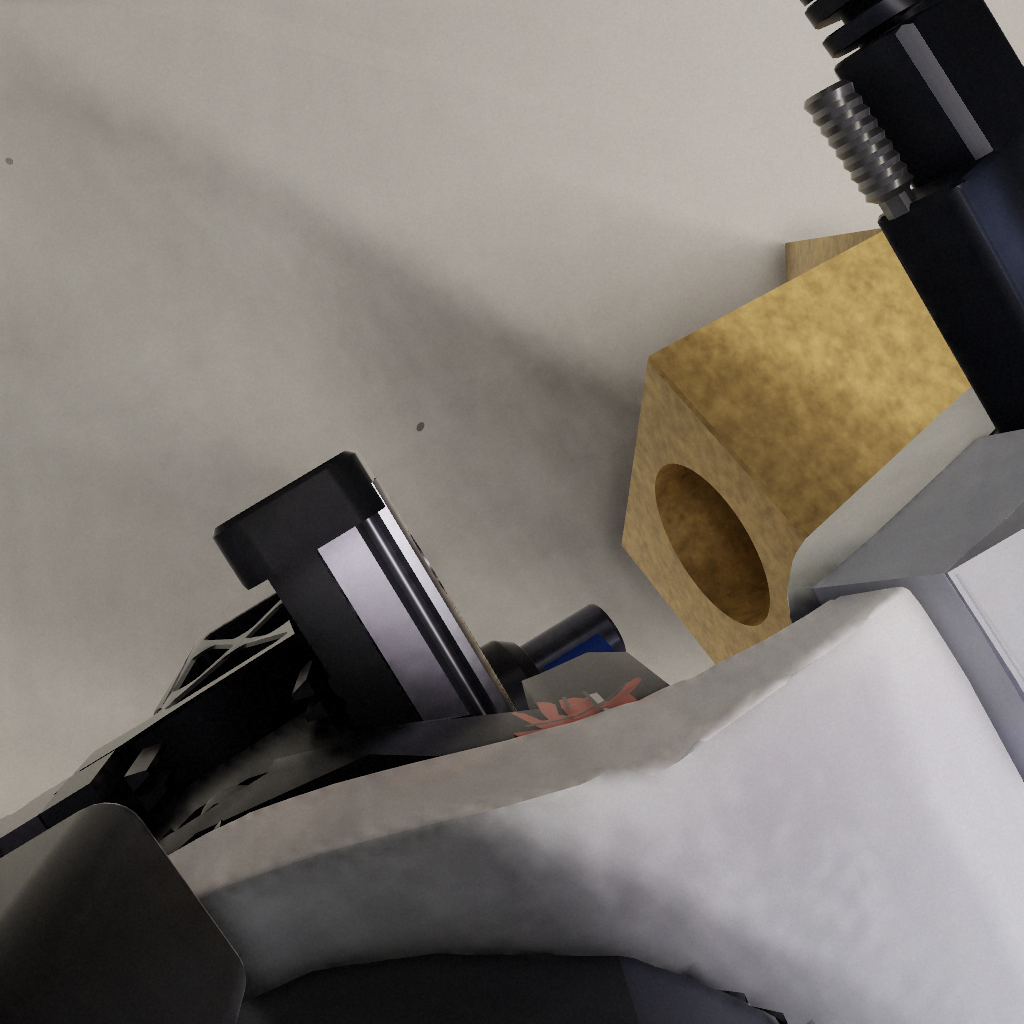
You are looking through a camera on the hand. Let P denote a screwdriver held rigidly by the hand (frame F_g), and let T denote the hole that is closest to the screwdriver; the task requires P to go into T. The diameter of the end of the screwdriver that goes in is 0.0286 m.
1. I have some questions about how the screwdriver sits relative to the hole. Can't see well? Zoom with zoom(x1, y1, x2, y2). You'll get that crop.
zoom(420, 400, 770, 750)
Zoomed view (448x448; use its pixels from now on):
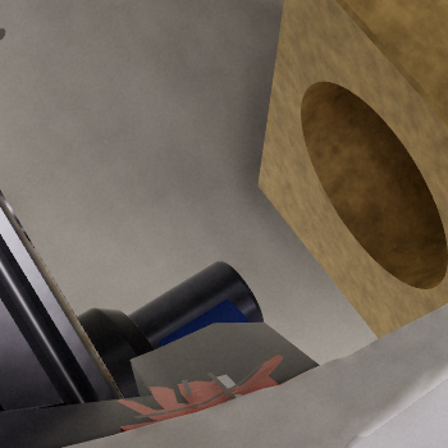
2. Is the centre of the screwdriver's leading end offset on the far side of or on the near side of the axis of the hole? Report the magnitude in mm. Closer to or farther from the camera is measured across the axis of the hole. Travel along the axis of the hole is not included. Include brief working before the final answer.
Leading end at x=240, y=294, hole at x=370, y=186
Gap along the axis ≈ 23.1 mm
Pushed straight in, it lands at x=388, y=205
Its miss has a component of 4.8 px to the near side
Scale that way ≈ 3.06 px/mm
Offset = 4.8 / 3.06 = 1.6 mm
=> near side, 1.6 mm
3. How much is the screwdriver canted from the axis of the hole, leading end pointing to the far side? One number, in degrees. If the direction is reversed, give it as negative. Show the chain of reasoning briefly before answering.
If it were straight, the screwdriver would be seen about 74° from end-on
It's seen about 73° from end-on
Its tail end leans 74 - 73 = 1° to the near side, so its leading end points to the far side
=> +1
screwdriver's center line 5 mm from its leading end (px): x=207, y=315
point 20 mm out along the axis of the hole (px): x=243, y=262
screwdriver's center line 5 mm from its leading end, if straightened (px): x=206, y=315
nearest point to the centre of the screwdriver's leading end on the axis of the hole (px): x=223, y=274
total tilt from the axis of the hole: 1 degree
